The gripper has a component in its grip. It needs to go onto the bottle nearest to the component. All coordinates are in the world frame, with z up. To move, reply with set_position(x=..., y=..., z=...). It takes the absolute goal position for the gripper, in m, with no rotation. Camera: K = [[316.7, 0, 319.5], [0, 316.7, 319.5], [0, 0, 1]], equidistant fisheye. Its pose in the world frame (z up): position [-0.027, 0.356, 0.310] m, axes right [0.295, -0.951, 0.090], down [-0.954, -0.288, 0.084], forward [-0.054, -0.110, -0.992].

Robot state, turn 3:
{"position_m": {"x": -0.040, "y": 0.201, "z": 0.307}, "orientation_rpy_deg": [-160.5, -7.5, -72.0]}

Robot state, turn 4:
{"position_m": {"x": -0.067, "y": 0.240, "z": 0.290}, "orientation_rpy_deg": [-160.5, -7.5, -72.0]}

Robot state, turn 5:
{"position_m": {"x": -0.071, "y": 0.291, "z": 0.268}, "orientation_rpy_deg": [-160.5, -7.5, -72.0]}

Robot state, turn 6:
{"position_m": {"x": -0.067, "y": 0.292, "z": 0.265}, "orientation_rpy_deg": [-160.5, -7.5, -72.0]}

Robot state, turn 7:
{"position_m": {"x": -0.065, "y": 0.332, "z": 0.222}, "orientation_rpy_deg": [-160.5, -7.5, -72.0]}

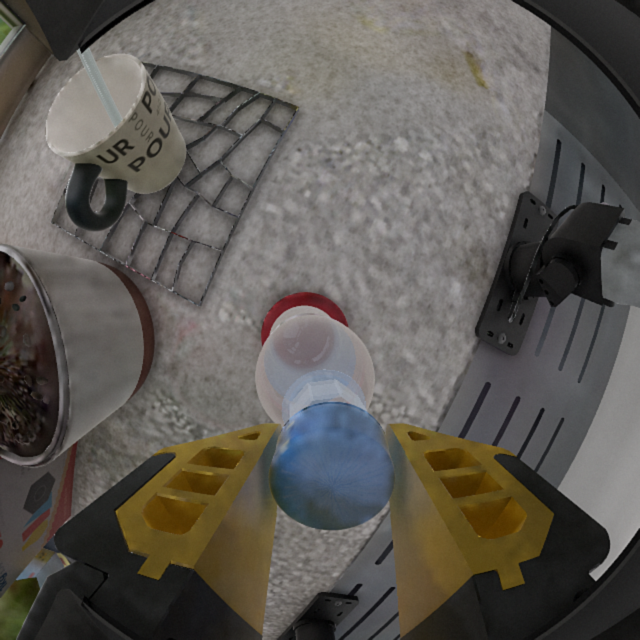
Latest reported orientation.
[-160.5, -7.5, -72.0]
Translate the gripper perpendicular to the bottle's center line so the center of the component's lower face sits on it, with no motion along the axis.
set_position(x=-0.063, y=0.332, z=0.222)
